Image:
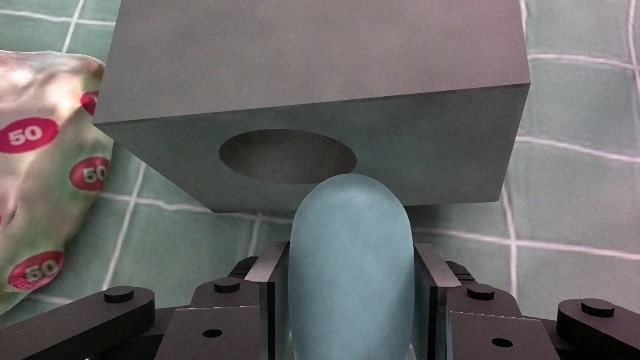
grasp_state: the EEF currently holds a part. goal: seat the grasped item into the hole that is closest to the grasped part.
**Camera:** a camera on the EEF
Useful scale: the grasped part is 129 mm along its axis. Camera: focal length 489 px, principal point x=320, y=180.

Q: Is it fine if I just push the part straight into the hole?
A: No. Move the part 17.1 mm left and 2.1 mm to the near side. Then guide it straight in.
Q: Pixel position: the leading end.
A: x=350, y=177
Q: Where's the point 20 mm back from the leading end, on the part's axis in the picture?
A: x=350, y=249
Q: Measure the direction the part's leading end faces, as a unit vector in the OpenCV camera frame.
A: [0.02, -0.93, 0.36]
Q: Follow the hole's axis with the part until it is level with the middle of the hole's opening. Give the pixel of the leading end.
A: x=351, y=166
